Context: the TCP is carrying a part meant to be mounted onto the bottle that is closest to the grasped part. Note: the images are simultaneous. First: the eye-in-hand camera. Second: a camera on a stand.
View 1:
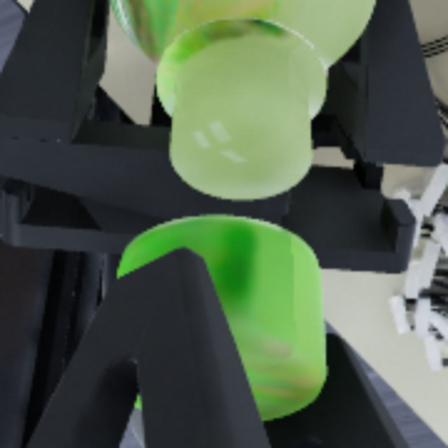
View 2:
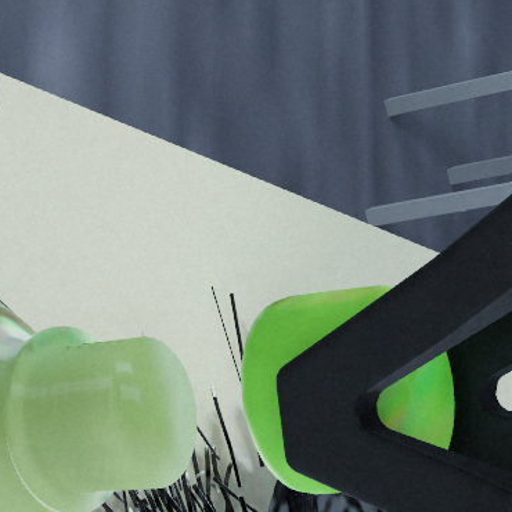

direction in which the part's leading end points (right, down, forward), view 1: [-0.01, -0.82, 0.57]
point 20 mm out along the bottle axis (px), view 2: (256, 400)
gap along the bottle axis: 25 mm
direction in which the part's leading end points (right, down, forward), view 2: [-0.74, 0.19, 0.64]
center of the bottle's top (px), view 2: (152, 412)
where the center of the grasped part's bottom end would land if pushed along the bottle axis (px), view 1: (223, 145)
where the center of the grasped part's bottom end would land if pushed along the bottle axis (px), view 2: (168, 408)
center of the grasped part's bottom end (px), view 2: (298, 395)
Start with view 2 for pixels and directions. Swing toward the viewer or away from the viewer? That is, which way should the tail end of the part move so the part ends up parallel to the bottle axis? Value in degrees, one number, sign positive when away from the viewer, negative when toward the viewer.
1
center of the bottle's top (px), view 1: (241, 157)
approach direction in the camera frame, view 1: [-0.01, -0.80, 0.59]
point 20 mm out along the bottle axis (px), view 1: (240, 255)
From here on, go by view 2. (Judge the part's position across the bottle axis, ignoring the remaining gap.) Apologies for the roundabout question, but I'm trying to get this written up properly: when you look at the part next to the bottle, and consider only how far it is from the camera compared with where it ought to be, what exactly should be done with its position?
Move it closer to the camera
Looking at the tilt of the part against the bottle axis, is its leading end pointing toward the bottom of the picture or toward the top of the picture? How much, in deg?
1° down
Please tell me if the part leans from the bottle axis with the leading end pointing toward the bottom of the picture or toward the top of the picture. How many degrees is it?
1° down
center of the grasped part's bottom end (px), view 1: (220, 271)
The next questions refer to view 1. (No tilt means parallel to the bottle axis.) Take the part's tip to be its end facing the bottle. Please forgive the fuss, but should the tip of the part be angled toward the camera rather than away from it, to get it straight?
No
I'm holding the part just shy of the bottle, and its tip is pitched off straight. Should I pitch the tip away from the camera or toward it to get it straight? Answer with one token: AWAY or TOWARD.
AWAY
